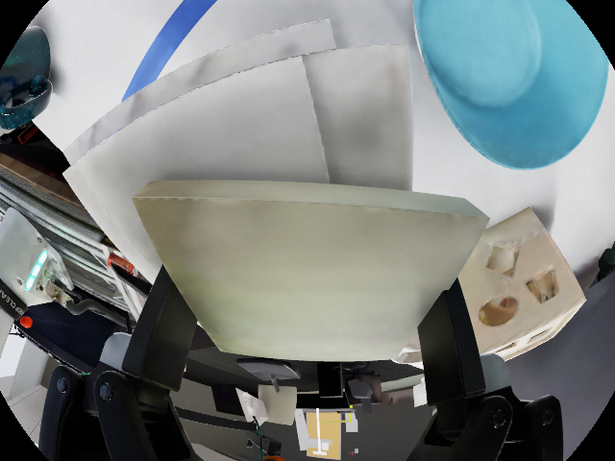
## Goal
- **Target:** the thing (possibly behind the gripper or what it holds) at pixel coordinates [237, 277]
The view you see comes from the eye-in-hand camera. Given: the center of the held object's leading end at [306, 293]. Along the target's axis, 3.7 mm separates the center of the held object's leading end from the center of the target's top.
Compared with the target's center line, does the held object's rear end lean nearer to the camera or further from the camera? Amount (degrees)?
Nearer, 5°

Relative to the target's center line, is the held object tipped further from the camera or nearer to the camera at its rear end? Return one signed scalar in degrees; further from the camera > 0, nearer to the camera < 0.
-5

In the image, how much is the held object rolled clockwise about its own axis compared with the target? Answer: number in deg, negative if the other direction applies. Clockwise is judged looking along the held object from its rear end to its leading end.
13

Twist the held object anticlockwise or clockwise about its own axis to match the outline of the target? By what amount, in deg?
Anticlockwise, 13°

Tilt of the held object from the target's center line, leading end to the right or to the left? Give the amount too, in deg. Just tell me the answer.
0°

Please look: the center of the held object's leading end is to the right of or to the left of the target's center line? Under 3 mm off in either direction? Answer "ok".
Right

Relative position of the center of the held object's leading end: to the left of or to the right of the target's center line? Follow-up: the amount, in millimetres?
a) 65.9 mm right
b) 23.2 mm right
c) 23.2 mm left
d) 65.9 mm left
b

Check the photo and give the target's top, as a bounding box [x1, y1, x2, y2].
[71, 53, 356, 336]

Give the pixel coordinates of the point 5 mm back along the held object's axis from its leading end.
[305, 306]

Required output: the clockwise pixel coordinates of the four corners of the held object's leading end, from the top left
[150, 180], [469, 188], [388, 341], [224, 335]

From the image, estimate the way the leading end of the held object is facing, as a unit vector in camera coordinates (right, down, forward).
[0.03, -0.64, 0.77]

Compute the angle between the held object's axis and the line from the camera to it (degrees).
55°

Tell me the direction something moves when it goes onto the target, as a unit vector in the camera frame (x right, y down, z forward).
[0.04, -0.70, 0.71]

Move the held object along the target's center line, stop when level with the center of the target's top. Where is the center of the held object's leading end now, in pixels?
[306, 283]

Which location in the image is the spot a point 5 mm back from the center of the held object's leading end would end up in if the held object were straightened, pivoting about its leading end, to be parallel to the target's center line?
[305, 306]

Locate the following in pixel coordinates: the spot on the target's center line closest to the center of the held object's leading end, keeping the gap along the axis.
[235, 286]
